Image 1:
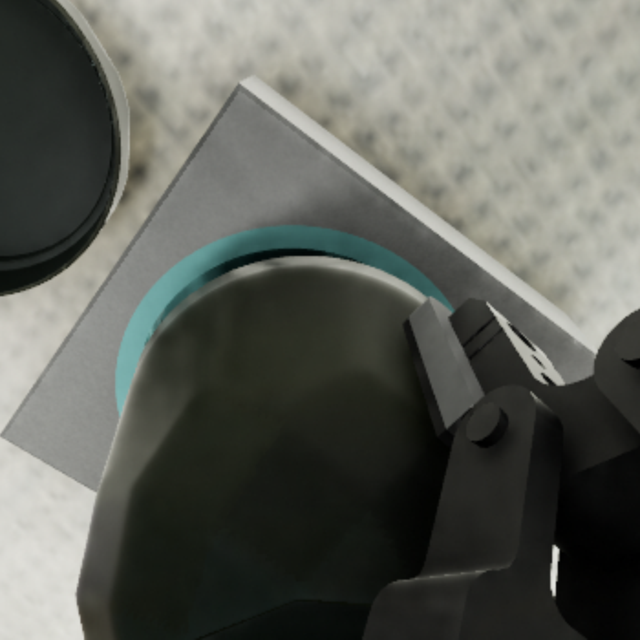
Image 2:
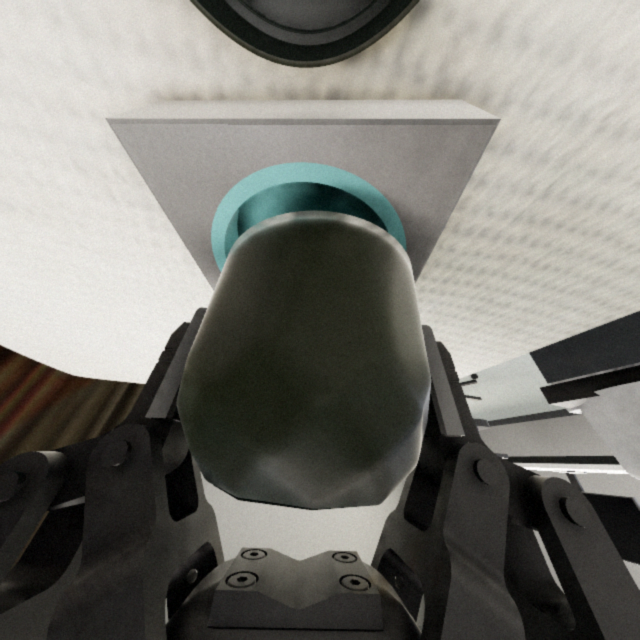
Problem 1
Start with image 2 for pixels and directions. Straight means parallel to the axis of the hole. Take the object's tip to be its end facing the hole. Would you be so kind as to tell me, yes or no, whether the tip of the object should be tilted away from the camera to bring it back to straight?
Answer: Yes
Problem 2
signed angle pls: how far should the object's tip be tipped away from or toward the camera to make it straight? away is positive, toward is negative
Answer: +5°
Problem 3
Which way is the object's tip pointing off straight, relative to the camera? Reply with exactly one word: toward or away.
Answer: toward
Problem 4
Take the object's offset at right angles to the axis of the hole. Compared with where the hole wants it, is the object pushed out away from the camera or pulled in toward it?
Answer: Pulled in
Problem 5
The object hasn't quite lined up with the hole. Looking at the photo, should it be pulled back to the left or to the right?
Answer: It should be pulled back to the left.
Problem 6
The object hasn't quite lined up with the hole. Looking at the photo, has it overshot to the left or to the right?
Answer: It has overshot to the right.
